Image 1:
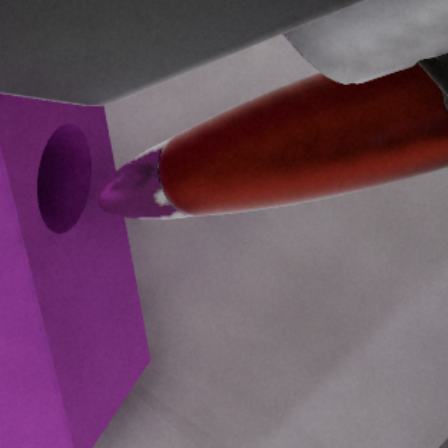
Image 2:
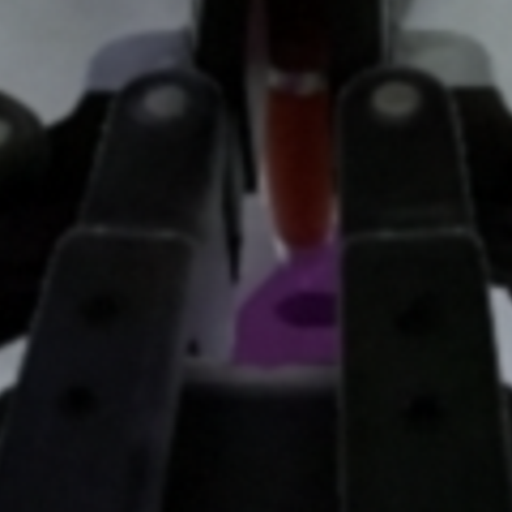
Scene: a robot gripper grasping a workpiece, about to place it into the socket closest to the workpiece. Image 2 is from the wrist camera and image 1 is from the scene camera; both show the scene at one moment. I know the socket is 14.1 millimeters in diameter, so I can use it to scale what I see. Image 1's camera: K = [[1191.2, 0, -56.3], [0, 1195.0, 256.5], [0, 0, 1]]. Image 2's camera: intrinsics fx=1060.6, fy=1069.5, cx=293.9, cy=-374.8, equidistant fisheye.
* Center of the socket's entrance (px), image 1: (65, 178)
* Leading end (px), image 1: (105, 199)
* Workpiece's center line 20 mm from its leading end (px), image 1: (218, 167)
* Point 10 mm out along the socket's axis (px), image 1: (136, 186)
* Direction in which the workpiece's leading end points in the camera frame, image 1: [-0.55, 0.15, 0.82]
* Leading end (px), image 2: (304, 279)
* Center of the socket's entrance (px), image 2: (315, 309)
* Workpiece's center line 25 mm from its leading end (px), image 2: (304, 191)
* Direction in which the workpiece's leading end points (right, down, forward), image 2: [0.01, 0.95, 0.32]
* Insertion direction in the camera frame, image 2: [-0.01, 0.99, -0.15]
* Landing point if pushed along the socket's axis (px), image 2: (304, 293)
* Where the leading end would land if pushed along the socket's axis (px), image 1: (86, 197)

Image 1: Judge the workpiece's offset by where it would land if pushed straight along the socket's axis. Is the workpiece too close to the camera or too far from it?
Too far

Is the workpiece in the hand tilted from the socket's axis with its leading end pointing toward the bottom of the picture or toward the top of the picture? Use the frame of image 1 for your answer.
Down

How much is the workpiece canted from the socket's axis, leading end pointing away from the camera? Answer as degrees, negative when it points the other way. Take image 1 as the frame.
23

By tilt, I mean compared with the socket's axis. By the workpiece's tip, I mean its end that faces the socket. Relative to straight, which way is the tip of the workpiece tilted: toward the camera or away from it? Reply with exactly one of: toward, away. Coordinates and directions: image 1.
away
